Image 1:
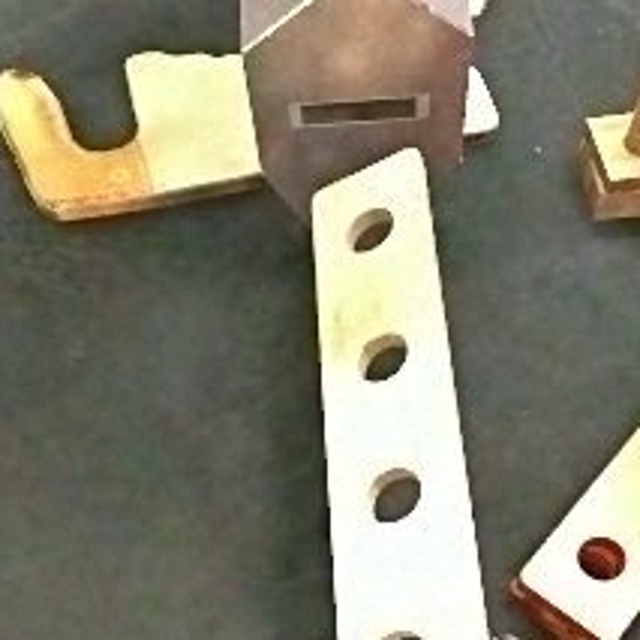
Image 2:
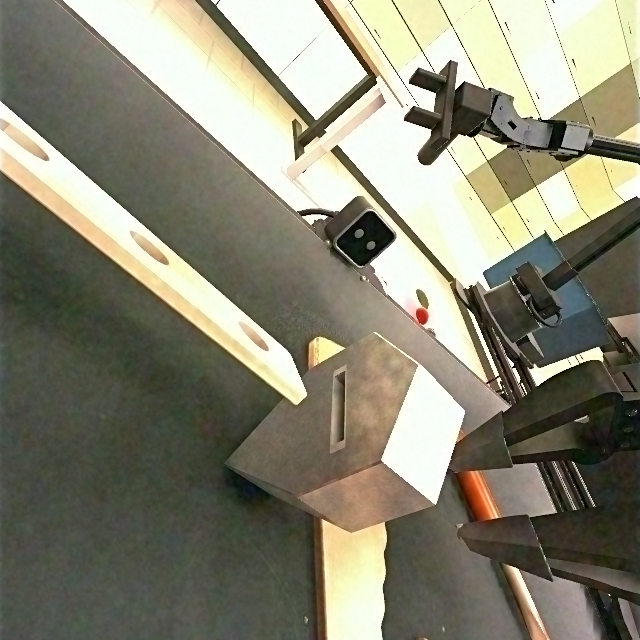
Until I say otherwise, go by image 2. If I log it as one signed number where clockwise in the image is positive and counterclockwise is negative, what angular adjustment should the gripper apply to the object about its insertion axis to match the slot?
23°
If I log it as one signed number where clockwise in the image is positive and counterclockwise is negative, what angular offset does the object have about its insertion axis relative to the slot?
-23°
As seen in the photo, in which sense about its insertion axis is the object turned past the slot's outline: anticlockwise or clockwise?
anticlockwise
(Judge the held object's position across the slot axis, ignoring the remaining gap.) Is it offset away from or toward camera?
Away
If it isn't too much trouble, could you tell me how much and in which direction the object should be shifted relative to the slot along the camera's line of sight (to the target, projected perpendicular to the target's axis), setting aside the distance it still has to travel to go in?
2 mm toward the camera
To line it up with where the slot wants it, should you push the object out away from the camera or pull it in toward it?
Pull in
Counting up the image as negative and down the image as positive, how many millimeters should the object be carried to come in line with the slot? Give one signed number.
-3 mm
